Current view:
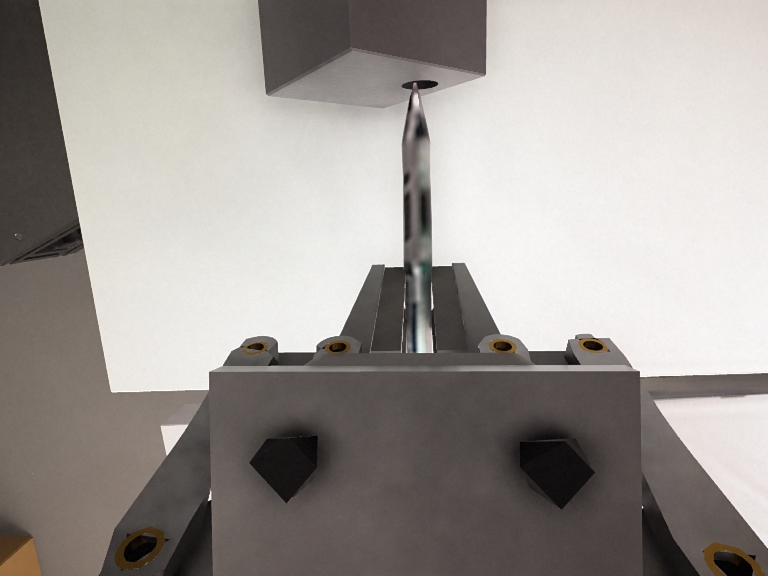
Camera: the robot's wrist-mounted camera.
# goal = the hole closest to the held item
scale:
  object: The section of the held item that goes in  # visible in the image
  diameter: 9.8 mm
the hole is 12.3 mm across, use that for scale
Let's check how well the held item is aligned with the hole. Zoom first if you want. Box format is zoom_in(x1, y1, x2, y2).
zoom_in(370, 60, 500, 190)
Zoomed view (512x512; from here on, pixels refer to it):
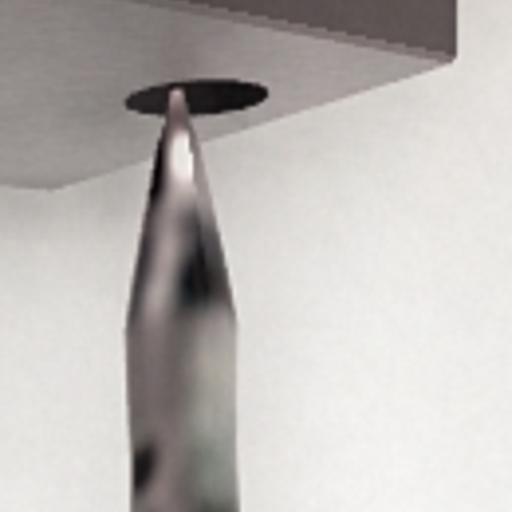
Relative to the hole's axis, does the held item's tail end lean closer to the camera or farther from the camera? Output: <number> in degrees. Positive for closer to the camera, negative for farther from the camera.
0
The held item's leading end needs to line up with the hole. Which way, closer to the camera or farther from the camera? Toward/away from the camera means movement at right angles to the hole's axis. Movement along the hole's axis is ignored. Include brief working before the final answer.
Leading end at [177, 90], hole at [196, 98]
Gap along the axis ≈ 0.1 mm
Pushed straight in, it lands at [177, 89]
Its miss has a component of 10.1 px closer to the camera
Scale that way ≈ 2.99 px/mm
Offset = 10.1 / 2.99 = 3.4 mm
Answer: farther
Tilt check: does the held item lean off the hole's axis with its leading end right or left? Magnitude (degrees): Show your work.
Leading end at [177, 90]
30 mm back along its center line: [182, 459]
If it were straight, that would be at [186, 459]
The difference has a component of 3.8 px left
At about 11.53 px/mm, that's 3.8 / 11.53 = 0.3 mm
Its tail end leans asin(0.3 / 30) = 1° that way, so its leading end points right
Answer: right, 1°
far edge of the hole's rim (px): [196, 116]
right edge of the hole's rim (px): [270, 94]
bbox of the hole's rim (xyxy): [123, 79, 269, 117]
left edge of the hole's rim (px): [123, 103]
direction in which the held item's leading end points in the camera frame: [-0.03, -0.98, -0.19]
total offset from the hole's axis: 3.7 mm
